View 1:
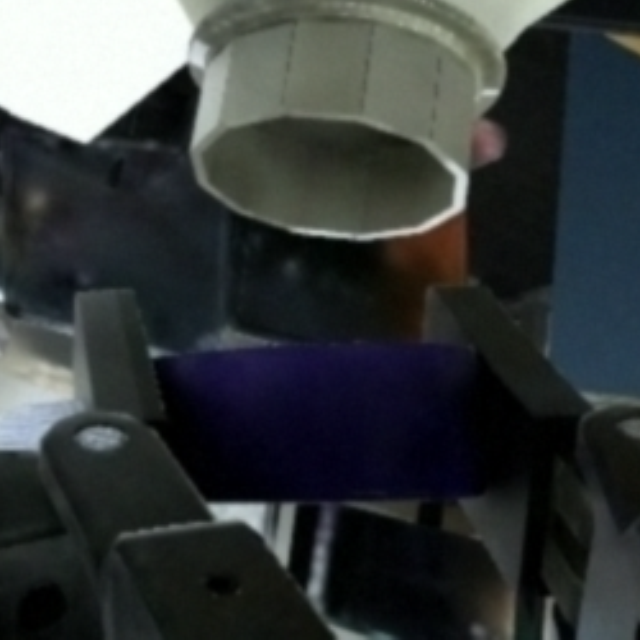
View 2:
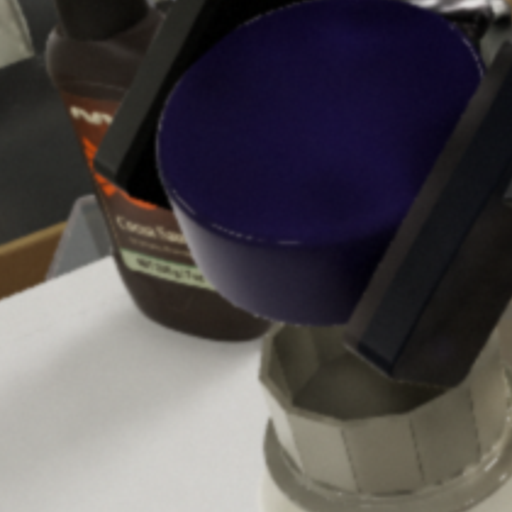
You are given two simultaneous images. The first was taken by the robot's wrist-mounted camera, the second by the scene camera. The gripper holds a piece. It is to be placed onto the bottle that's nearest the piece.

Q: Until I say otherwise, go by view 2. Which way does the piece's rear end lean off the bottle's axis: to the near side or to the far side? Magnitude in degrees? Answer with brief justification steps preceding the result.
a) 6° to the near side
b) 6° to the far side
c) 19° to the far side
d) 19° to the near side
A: If it were straight, the piece would be seen about 59° from end-on
It's seen about 40° from end-on
Its rear end leans 59 - 40 = 19° to the near side, so its leading end points to the far side
=> d
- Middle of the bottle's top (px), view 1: (325, 180)
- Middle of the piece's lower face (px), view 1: (296, 356)
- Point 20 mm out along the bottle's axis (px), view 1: (304, 323)
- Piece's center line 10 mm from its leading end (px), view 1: (302, 440)
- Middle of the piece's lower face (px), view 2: (339, 198)
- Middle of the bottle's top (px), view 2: (376, 341)
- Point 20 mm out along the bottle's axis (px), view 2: (348, 227)
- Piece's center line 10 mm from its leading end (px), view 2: (325, 148)
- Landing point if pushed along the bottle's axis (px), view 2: (374, 340)
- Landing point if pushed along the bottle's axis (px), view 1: (322, 179)
